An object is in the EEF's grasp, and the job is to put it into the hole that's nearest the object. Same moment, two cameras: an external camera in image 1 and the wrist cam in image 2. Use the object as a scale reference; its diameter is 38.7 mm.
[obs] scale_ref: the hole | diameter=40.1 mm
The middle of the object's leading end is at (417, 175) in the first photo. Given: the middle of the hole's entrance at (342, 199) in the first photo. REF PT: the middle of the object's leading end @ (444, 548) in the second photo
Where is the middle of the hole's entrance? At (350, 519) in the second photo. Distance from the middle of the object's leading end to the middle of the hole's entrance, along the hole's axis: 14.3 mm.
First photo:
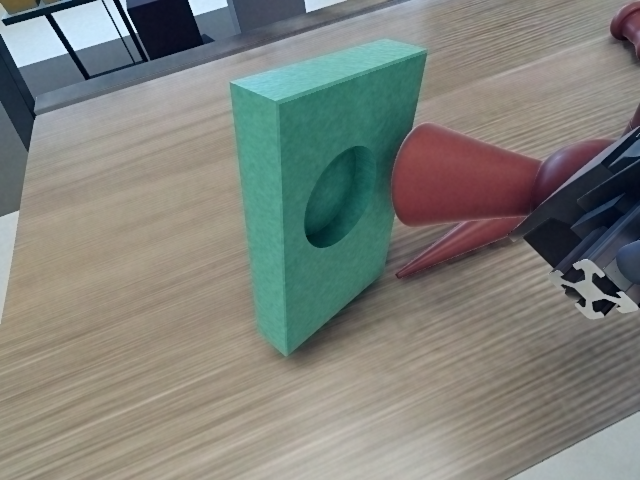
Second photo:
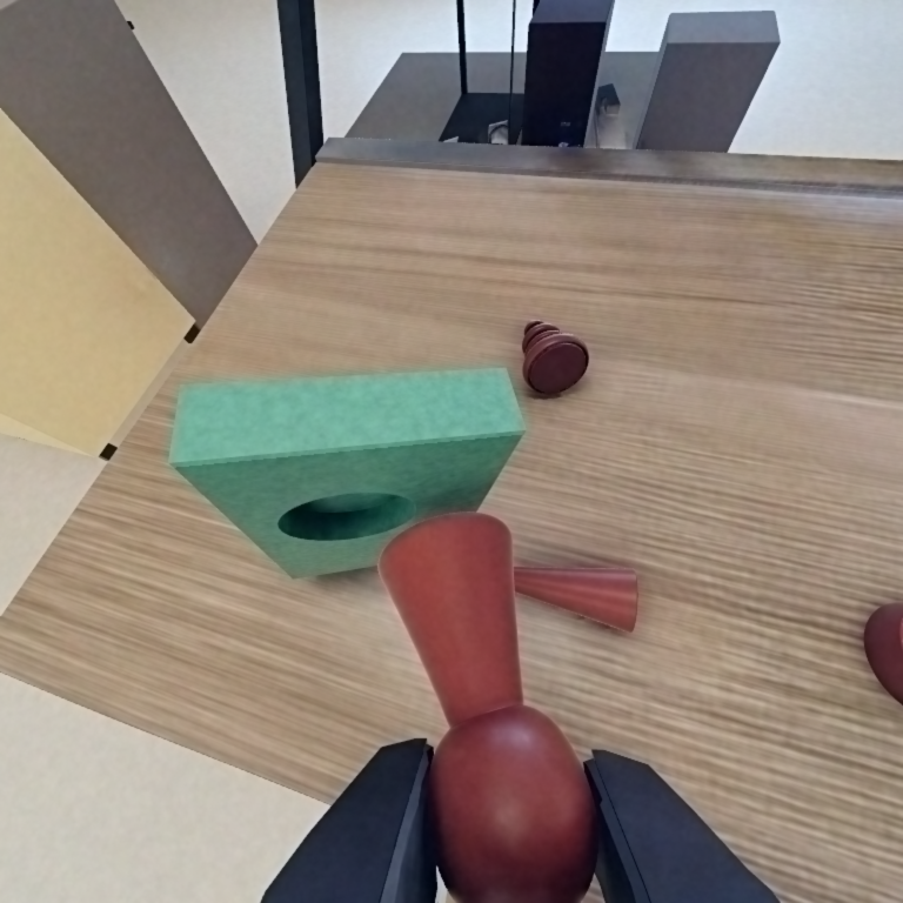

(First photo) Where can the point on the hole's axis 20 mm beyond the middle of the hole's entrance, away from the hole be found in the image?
(388, 223)
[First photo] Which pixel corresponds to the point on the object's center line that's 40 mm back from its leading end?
(532, 192)
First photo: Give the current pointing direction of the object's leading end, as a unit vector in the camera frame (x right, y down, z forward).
[-0.73, -0.23, 0.65]
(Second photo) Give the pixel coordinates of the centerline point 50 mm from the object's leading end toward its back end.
(501, 765)
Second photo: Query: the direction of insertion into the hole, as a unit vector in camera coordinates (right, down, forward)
[-0.19, -0.87, 0.45]
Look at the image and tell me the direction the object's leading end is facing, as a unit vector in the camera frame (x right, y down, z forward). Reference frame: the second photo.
[-0.24, -0.71, 0.66]
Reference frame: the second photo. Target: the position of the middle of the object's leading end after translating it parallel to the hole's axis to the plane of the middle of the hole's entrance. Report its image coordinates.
(436, 502)
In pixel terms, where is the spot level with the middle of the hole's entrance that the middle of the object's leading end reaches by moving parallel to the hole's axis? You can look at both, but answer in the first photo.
(386, 161)
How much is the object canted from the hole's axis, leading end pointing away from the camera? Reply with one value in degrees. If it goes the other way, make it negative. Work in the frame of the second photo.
15.5
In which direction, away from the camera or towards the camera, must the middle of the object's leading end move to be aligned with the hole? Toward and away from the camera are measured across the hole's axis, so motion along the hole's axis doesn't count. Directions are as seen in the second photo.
Away
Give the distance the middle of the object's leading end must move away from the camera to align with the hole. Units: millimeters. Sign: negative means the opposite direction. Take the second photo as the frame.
3.6
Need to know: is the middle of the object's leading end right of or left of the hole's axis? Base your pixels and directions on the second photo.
Right
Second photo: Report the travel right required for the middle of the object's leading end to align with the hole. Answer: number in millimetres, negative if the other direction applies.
-26.1
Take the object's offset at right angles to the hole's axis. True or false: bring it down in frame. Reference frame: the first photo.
True
